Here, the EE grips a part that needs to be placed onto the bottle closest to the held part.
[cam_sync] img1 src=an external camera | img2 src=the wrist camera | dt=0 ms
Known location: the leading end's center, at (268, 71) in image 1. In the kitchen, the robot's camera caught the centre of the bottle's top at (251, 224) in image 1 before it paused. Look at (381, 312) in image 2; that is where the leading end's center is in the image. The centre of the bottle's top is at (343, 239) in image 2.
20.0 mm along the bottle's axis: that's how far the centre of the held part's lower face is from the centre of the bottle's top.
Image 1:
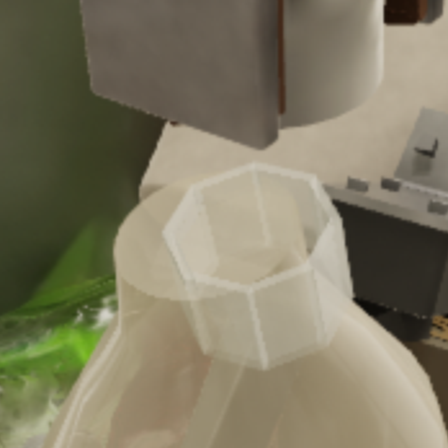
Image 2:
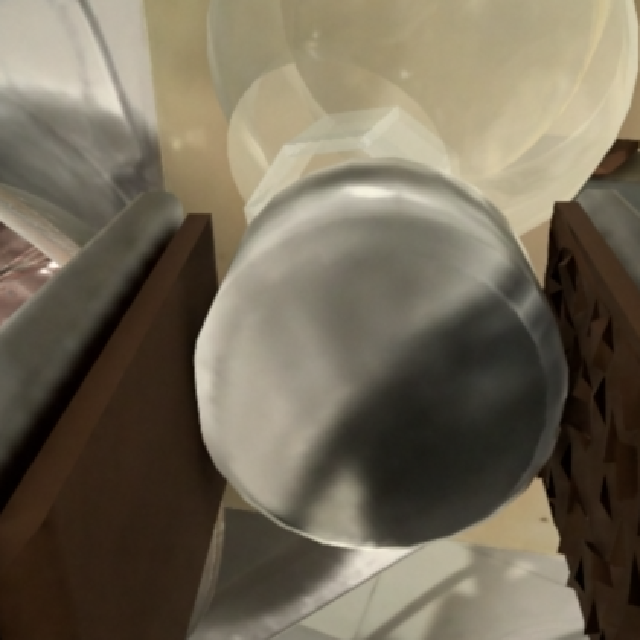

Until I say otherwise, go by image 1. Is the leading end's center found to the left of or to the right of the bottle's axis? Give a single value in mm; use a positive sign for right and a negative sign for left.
6
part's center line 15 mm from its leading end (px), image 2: (380, 382)
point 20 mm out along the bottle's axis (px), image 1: (228, 116)
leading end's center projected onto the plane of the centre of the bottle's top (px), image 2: (422, 244)
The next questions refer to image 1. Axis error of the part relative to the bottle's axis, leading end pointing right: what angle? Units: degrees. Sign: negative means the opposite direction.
-8
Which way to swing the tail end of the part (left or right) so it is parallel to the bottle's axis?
left
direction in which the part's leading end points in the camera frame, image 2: [-0.02, -0.47, 0.88]
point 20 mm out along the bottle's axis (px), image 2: (288, 305)
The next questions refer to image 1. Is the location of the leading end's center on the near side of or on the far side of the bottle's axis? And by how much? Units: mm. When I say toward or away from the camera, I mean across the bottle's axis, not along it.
7 mm to the far side
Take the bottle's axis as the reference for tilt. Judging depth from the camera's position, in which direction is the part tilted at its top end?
Away from the camera's position
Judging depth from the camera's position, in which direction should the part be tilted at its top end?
Toward the camera's position
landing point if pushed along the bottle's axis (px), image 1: (288, 180)
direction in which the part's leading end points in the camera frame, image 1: [0.04, 0.82, 0.58]
